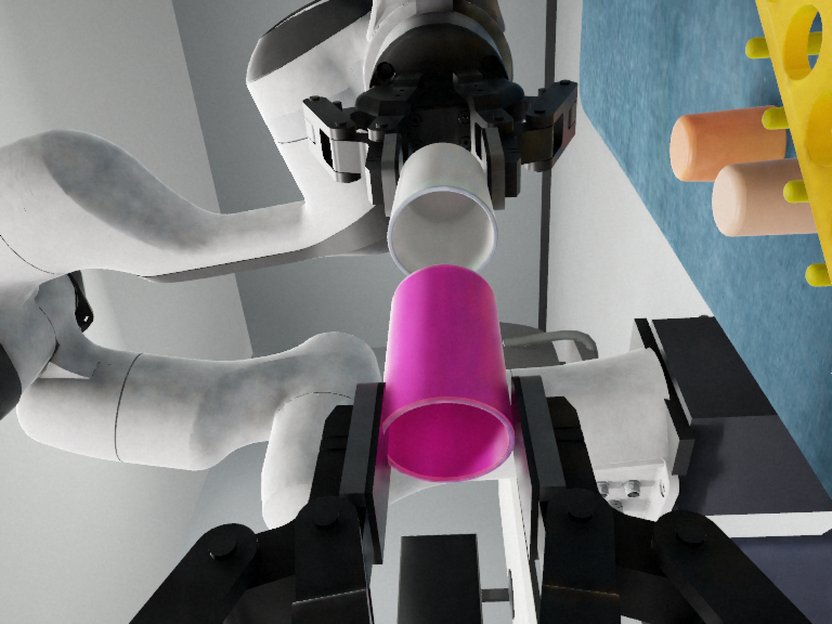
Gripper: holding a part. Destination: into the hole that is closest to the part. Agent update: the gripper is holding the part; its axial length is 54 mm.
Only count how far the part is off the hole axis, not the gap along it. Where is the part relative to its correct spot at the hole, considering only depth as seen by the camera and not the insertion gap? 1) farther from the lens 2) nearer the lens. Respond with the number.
1
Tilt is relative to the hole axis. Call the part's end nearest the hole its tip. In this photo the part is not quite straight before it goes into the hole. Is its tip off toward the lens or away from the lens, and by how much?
Toward the lens, 11.4°
